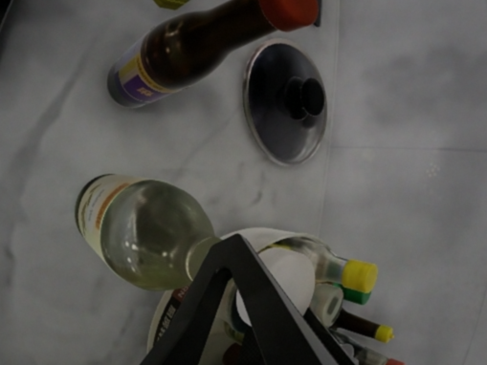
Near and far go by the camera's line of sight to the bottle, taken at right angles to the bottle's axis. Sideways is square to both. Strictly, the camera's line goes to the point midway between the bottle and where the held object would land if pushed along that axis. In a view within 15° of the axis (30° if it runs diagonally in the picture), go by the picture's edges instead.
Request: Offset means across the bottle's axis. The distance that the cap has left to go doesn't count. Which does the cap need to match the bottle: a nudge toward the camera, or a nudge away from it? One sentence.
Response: It needs a nudge away from the camera.
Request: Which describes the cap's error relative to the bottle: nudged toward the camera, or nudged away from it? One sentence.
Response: It's nudged toward the camera.
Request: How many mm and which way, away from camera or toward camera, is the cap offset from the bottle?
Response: 8.0 mm toward the camera.
